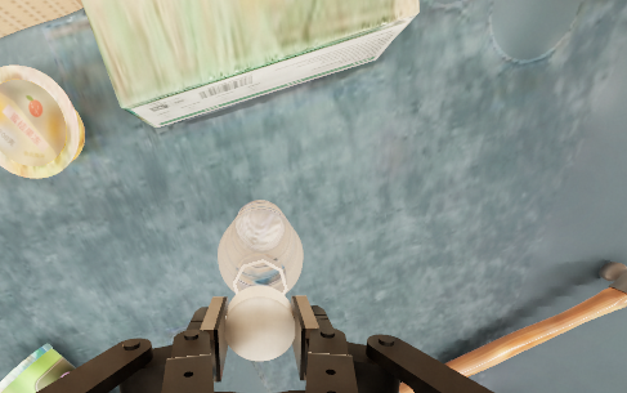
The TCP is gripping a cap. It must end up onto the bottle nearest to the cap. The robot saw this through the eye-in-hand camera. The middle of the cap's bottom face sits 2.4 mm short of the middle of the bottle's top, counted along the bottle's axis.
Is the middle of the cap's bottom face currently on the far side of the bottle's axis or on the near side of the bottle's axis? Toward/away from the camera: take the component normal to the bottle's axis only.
far side
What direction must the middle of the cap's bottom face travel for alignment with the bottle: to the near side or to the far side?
near side
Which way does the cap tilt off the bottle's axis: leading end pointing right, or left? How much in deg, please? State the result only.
0°
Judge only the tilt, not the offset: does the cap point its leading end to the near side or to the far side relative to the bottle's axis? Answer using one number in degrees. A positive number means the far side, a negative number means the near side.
-3
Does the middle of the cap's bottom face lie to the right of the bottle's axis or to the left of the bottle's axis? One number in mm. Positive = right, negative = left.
-0.1
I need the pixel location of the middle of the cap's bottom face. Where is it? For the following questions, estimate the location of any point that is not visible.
(259, 316)
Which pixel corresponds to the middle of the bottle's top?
(260, 286)
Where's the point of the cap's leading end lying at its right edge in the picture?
(293, 316)
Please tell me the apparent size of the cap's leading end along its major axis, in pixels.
66 px
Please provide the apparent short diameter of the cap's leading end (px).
60 px
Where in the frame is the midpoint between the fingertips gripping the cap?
(259, 321)
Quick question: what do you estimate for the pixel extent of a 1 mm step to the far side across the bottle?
2.1
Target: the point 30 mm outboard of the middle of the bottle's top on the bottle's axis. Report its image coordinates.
(260, 310)
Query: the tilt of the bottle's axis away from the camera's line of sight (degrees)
17°
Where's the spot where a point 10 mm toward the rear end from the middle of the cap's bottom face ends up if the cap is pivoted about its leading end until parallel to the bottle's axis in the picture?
(259, 325)
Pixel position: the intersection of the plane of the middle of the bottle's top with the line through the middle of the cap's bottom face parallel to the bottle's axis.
(259, 314)
